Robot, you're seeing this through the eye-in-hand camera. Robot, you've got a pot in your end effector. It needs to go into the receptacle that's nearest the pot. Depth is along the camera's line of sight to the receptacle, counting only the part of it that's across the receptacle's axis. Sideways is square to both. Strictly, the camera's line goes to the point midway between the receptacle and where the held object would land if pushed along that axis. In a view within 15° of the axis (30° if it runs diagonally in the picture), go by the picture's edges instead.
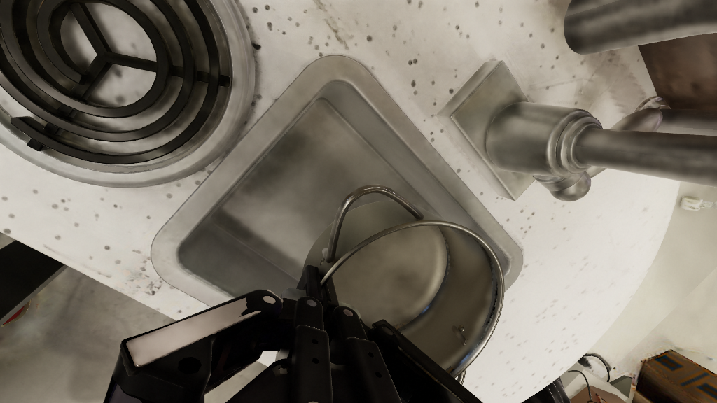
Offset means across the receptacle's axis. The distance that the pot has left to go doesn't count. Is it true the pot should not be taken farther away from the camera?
Yes
